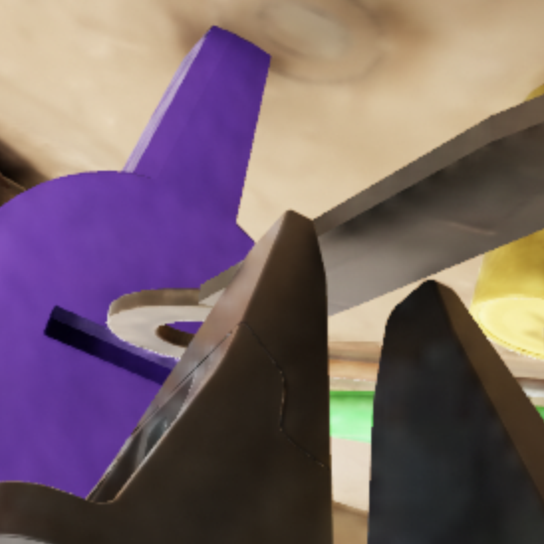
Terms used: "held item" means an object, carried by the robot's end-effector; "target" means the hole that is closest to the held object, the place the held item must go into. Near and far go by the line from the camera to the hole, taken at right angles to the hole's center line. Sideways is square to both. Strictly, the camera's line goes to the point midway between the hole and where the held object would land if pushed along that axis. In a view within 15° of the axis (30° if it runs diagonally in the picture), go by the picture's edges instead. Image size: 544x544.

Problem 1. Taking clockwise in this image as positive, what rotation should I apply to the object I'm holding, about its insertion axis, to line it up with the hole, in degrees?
+11°

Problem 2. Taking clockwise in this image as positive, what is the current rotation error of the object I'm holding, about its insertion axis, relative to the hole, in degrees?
-11°

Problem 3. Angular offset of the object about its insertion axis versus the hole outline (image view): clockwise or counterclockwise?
counterclockwise

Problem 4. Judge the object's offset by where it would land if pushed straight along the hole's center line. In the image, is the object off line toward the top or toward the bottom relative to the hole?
Toward the bottom

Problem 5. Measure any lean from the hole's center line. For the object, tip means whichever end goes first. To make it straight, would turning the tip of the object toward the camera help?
No

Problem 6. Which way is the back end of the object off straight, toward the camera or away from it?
Away from the camera, by 2°.

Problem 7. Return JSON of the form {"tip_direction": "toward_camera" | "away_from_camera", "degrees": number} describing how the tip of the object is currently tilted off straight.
{"tip_direction": "toward_camera", "degrees": 2}

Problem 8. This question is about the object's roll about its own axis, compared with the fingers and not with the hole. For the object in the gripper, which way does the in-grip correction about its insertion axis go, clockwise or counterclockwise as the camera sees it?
clockwise

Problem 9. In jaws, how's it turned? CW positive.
-11°

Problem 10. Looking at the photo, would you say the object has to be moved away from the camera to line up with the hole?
Yes

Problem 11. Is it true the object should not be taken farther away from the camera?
No

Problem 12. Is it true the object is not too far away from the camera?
Yes
